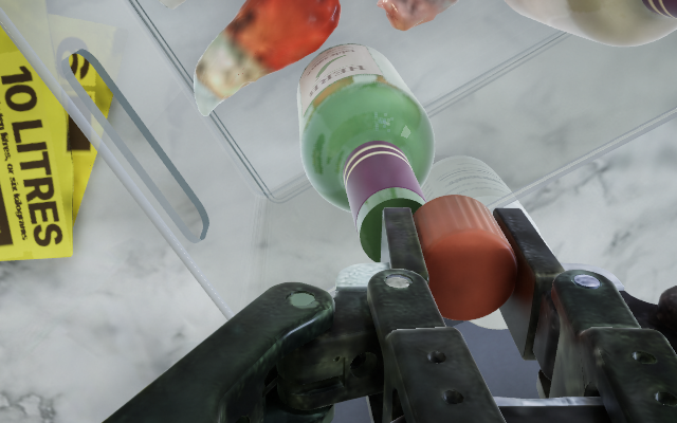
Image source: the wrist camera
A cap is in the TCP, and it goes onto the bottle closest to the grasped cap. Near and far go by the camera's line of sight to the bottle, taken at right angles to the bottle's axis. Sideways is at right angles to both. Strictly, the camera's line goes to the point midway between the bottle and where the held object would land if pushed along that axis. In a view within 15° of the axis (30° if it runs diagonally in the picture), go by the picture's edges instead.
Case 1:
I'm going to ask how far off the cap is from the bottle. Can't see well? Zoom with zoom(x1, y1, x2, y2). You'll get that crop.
zoom(330, 60, 640, 370)
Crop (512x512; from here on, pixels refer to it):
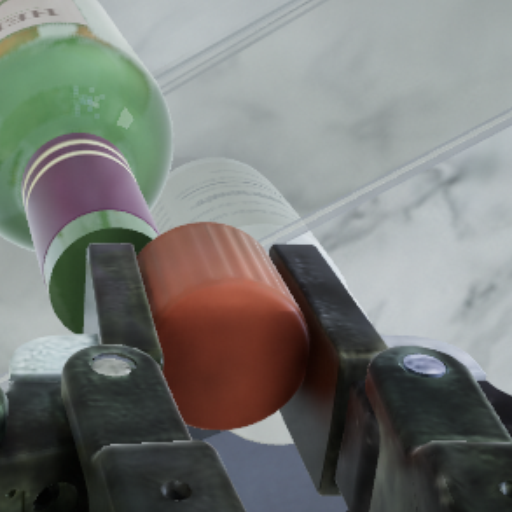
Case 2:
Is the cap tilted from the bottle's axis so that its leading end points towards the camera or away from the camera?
Away
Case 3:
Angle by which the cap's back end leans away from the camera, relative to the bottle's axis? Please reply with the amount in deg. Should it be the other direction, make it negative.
-2
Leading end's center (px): (199, 293)
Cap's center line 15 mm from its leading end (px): (217, 337)
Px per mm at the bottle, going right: 6.2
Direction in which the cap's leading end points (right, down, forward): [-0.01, -0.39, 0.92]
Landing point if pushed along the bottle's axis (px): (188, 271)
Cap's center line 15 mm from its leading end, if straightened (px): (222, 338)
